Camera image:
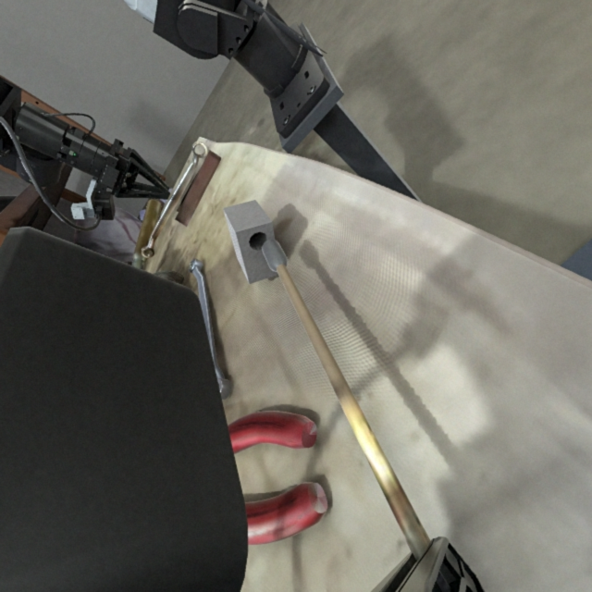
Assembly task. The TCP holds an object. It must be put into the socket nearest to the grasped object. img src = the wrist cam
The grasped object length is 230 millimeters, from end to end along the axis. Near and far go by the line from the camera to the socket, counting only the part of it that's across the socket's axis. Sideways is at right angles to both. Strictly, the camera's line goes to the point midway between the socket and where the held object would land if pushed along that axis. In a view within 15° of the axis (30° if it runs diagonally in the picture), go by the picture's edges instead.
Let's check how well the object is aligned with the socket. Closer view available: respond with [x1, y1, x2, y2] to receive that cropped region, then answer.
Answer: [220, 200, 320, 300]
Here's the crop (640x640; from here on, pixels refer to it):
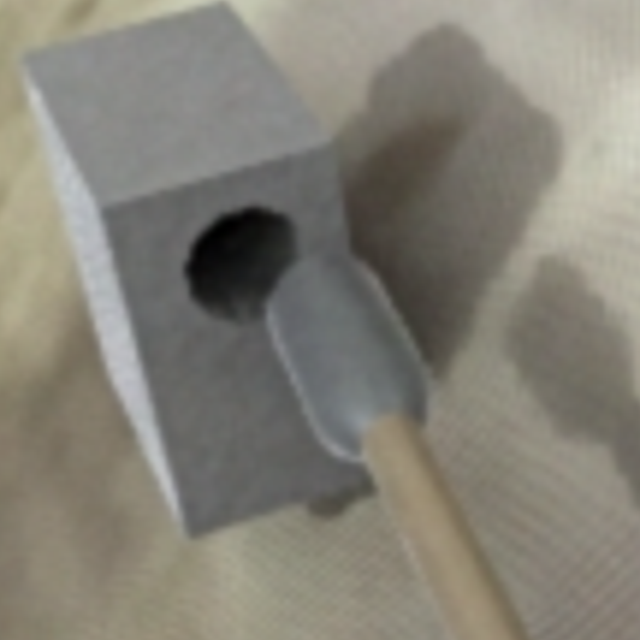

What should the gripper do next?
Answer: Swing the object's rear end 4° right, pivoting on its leading end. Shift the object 5.1 mm left and 3.5 mm to the near side. Then slide it straight in.
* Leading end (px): x=323, y=305
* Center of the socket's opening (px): x=248, y=266
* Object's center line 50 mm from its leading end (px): x=455, y=568
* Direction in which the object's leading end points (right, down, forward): [-0.32, -0.63, 0.70]
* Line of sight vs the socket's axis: 32°
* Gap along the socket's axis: 10.2 mm
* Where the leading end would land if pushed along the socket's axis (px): x=296, y=264
